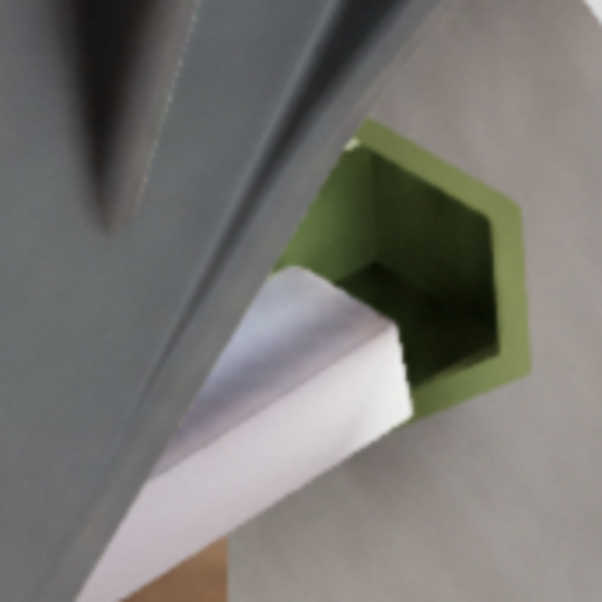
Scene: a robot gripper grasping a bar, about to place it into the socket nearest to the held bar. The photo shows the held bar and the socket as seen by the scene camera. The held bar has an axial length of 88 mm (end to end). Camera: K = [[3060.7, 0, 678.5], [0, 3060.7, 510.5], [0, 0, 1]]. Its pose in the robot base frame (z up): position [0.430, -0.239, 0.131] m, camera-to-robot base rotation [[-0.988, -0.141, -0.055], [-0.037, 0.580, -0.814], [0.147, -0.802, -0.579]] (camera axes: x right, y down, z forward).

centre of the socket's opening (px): (367, 274)
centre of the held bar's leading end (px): (324, 348)
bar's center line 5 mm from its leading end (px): (257, 387)
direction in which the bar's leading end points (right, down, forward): [0.60, -0.44, 0.67]
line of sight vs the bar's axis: 52°
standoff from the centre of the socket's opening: 3 mm
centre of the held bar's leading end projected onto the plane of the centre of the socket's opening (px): (360, 329)
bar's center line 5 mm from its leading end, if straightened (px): (256, 383)
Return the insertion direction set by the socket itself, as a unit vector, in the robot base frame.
[-0.58, -0.82, 0.00]
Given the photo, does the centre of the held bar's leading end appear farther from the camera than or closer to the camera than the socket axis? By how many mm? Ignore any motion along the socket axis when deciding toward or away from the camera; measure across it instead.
farther, 2 mm
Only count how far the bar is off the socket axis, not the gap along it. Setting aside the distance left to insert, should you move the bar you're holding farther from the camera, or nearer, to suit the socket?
Nearer
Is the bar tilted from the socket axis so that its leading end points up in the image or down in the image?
up
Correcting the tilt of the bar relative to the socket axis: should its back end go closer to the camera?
yes
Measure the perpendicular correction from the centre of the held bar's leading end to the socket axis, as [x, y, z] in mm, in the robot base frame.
[-0.1, 0.1, 3.4]
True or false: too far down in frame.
True
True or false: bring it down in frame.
False
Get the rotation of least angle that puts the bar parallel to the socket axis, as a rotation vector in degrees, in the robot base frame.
[3, -2, 0]
